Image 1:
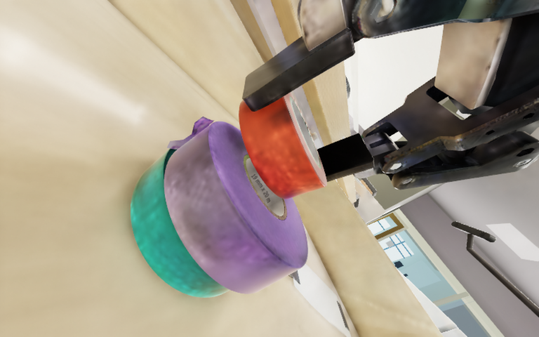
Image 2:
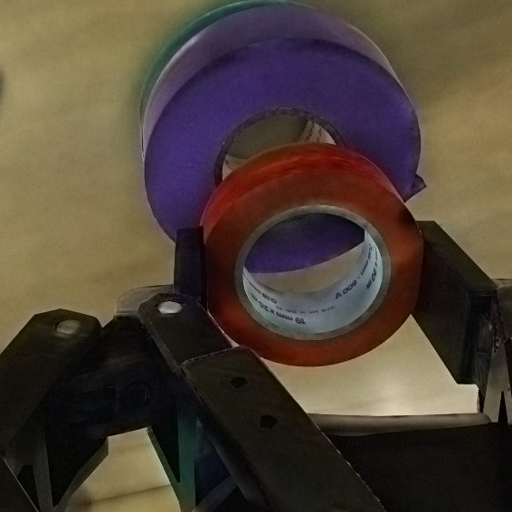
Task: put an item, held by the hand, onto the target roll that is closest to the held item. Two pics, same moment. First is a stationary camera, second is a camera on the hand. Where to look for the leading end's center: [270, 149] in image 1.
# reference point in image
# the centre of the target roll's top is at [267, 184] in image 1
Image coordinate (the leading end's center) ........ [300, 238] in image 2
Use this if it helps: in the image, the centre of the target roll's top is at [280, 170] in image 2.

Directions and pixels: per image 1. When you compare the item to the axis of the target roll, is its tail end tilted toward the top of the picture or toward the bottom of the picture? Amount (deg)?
10° down
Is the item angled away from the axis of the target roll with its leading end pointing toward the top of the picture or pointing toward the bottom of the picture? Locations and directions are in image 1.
up
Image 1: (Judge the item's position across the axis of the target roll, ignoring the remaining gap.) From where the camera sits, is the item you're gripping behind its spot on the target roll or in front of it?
Behind
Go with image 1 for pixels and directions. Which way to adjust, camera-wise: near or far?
Near.
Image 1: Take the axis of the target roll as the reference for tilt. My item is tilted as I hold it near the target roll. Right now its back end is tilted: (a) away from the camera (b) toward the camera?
b
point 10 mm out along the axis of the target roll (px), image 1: [285, 173]
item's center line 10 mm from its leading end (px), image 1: [288, 141]
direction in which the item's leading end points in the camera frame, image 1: [-0.86, 0.35, 0.37]
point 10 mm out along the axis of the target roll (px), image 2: [287, 192]
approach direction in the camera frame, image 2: [-0.02, -0.53, 0.85]
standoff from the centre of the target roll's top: 0.90 cm
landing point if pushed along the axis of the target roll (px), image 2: [294, 217]
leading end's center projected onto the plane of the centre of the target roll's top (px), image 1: [256, 159]
